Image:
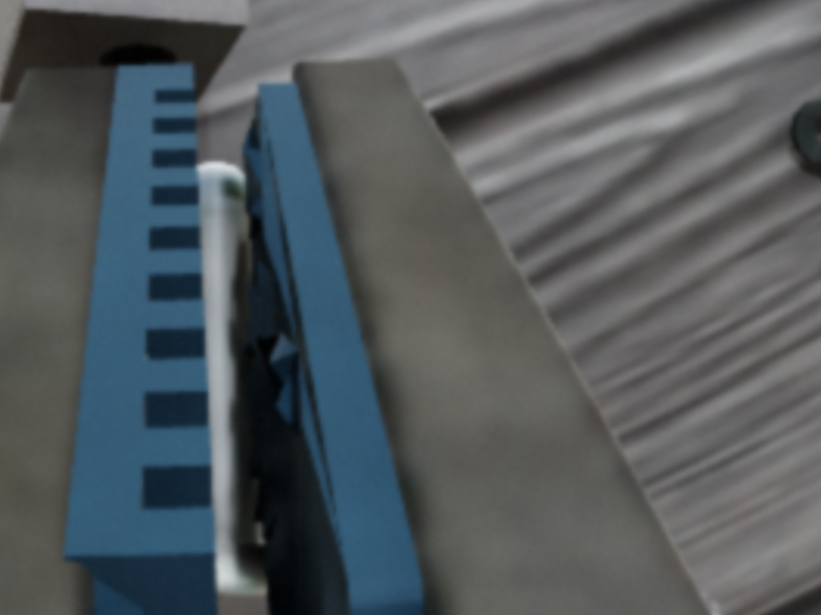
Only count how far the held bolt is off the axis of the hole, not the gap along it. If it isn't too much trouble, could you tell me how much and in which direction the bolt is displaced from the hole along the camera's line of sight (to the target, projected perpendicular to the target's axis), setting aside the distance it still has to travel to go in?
4.3 mm away from the camera

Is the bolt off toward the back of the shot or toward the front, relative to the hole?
Toward the back

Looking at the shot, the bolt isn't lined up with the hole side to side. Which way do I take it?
Left
